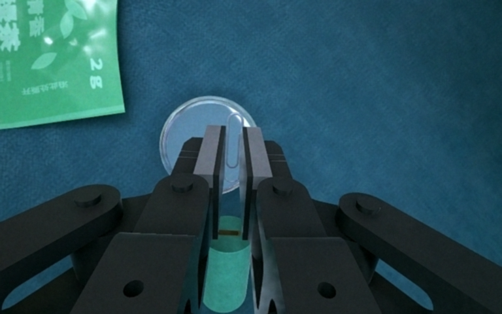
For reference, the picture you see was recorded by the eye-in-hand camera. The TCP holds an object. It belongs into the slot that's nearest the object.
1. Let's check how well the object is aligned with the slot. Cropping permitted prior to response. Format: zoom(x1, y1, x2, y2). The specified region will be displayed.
zoom(110, 80, 290, 260)
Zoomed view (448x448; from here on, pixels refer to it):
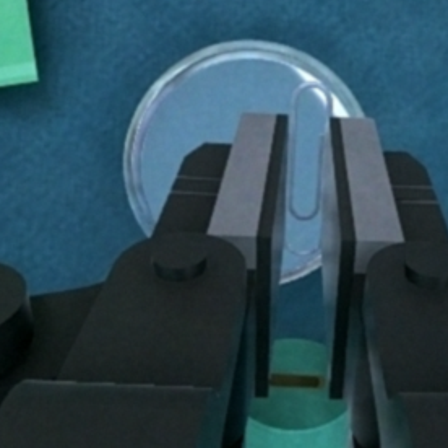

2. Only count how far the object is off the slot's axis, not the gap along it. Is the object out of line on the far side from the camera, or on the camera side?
On the far side from the camera, 0.6 mm.

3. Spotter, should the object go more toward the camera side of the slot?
Yes

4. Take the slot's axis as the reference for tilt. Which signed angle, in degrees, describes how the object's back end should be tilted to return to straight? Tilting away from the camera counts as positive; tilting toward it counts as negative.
-14°

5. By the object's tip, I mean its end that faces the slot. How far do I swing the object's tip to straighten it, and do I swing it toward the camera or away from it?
14°, away from the camera

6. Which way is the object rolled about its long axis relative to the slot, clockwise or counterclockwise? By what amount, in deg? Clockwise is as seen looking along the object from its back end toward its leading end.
3 degrees counterclockwise
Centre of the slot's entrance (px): (293, 380)
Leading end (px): (301, 256)
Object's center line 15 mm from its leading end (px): (306, 165)
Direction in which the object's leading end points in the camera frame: [-0.06, 0.97, 0.25]
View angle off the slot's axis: 46 degrees
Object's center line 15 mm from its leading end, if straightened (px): (308, 173)
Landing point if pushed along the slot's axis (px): (292, 378)
